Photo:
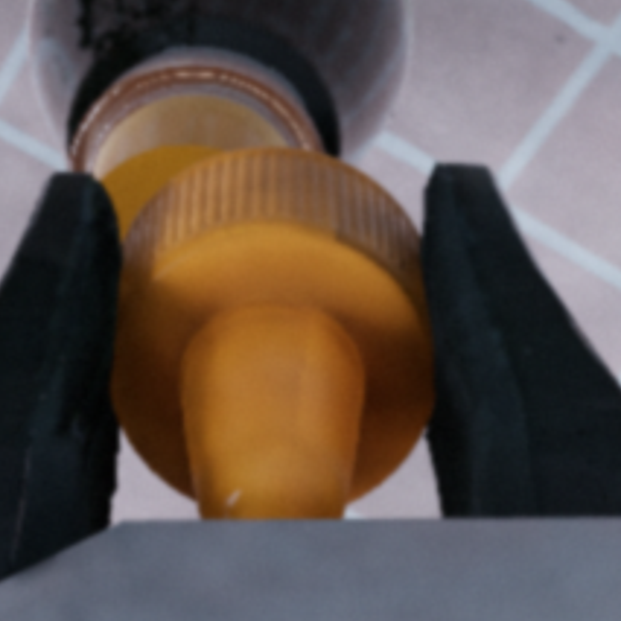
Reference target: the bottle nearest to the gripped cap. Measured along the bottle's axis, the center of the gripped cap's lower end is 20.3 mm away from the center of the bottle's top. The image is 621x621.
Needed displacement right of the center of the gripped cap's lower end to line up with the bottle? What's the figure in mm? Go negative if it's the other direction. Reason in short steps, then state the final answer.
Leading end at (271, 295), bottle at (187, 250)
Gap along the axis ≈ 20.3 mm
Pushed straight on, it lands at (276, 210)
Its miss has a component of 84.2 px right
Scale that way ≈ 9.04 px/mm
Offset = 84.2 / 9.04 = 9.3 mm
So: -9.3
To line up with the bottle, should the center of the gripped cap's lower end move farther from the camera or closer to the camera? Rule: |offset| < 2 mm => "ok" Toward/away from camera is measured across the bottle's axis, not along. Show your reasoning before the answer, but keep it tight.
Leading end at (271, 295), bottle at (187, 250)
Gap along the axis ≈ 20.3 mm
Pushed straight on, it lands at (276, 210)
Its miss has a component of 48.5 px closer to the camera
Scale that way ≈ 8.16 px/mm
Offset = 48.5 / 8.16 = 5.9 mm
So: farther
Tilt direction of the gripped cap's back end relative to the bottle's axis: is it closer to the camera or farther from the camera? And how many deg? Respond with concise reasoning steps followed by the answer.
Leading end at (271, 295)
30 mm back along its center line: (269, 434)
If it were straight, that would be at (263, 456)
The difference has a component of 22.3 px closer to the camera
At about 10.06 px/mm, that's 22.3 / 10.06 = 2.2 mm
Its back end leans asin(2.2 / 30) = 4° that way, so its leading end points farther from the camera
So: 4 deg closer
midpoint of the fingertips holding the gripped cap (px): (269, 238)
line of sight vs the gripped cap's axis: 23 deg
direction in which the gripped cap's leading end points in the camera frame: [0.08, -0.37, 0.92]
